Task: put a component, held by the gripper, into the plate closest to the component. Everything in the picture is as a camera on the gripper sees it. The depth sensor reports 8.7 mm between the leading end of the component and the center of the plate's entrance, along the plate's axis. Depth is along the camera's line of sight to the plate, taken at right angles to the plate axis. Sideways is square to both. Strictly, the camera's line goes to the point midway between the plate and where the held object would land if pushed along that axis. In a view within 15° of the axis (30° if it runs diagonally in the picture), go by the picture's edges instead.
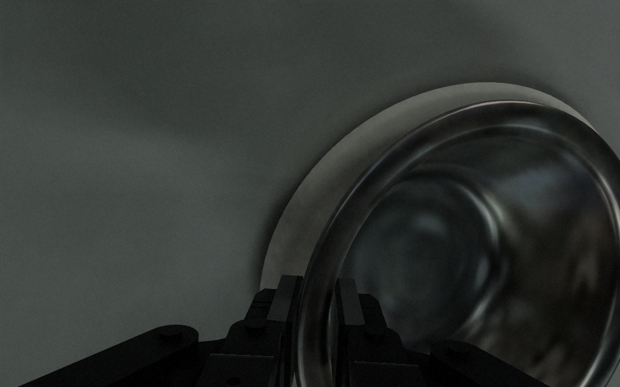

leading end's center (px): [415, 265]
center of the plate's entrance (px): [457, 281]
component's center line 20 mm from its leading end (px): [443, 282]
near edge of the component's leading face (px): [355, 206]
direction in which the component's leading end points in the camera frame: [-0.34, -0.19, 0.92]
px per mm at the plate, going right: 2.2
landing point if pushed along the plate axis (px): [406, 255]

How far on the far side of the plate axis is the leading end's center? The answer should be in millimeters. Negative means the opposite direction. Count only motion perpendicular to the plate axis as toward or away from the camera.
-30.5

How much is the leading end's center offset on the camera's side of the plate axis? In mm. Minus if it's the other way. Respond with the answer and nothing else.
30.5

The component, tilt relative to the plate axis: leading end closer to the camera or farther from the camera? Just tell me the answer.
farther

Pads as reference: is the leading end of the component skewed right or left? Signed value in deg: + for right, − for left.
-22
